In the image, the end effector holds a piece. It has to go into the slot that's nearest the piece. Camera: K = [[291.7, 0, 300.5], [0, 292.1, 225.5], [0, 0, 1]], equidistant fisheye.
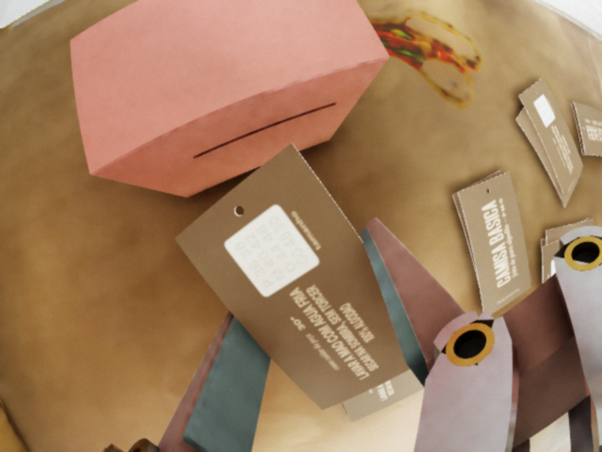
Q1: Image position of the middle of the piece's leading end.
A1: (227, 193)

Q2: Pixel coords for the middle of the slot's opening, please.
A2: (265, 127)

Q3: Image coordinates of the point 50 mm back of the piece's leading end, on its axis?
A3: (321, 318)

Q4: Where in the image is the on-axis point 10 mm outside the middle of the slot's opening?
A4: (276, 155)

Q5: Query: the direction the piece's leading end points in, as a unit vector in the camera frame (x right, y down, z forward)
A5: [-0.59, -0.80, -0.10]

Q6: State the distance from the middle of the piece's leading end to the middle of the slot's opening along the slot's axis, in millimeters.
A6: 16.2 mm

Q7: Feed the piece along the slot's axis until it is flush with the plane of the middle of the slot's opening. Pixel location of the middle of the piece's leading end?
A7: (209, 146)

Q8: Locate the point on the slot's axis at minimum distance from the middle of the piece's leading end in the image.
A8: (283, 172)

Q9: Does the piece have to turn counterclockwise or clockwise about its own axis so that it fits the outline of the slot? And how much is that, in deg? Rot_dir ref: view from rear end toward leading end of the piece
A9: Clockwise, 16 degrees

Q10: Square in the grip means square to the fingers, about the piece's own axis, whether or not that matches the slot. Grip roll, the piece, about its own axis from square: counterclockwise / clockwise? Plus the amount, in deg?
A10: Clockwise, 1 degree

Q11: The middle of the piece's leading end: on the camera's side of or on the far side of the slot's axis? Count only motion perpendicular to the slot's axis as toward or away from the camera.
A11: Camera's side

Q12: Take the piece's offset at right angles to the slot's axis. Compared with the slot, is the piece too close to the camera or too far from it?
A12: Too close

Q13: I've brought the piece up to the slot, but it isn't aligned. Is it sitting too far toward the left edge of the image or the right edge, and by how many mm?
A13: The left edge, 18.9 mm

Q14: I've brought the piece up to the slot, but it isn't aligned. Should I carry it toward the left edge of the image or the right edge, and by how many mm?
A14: The right edge, 18.9 mm

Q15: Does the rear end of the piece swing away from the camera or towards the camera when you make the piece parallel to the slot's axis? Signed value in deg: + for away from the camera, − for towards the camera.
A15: -2

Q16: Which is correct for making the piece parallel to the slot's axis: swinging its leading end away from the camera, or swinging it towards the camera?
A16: Away
